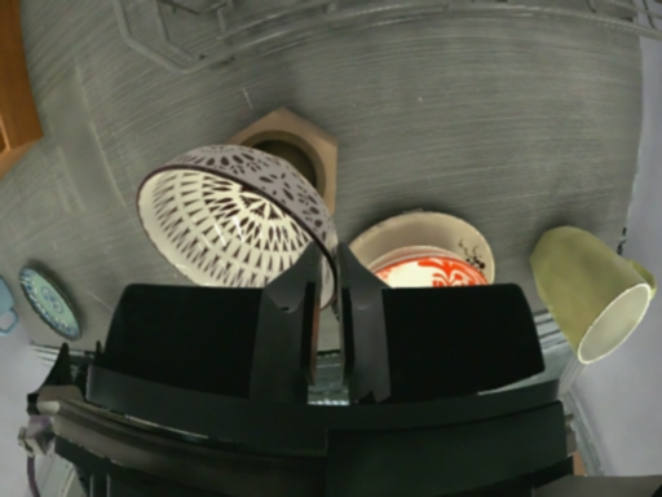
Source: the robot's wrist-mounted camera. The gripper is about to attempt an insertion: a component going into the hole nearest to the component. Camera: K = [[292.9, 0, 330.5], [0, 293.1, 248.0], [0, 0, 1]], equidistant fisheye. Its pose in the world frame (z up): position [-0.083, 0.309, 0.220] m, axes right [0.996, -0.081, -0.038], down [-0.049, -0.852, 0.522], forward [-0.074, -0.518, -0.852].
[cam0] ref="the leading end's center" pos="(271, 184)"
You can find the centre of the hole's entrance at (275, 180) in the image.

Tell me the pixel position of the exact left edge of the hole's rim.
(236, 181)

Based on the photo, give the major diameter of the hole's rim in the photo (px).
82 px

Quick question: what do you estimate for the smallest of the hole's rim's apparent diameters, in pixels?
77 px

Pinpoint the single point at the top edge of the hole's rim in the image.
(272, 139)

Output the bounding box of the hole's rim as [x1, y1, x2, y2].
[236, 139, 316, 217]

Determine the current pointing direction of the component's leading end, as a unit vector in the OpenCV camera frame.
[0.26, -0.76, 0.60]

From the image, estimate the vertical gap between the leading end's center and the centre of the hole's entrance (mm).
10.0 mm

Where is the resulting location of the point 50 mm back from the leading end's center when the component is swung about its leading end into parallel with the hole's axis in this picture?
(248, 219)

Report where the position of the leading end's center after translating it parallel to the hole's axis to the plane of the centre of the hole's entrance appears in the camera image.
(274, 179)

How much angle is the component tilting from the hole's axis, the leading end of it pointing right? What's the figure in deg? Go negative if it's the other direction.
13

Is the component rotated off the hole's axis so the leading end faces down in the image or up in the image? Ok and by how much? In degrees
up, 19°

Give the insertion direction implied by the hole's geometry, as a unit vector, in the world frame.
[0.00, 0.00, -1.00]

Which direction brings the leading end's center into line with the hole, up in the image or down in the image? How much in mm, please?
down, 0.6 mm

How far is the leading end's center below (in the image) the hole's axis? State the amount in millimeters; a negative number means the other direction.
-0.6

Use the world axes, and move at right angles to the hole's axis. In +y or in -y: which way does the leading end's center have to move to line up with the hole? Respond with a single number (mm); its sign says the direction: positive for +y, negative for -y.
-0.7

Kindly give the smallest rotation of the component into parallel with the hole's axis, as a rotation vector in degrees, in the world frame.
[-18, 15, 0]
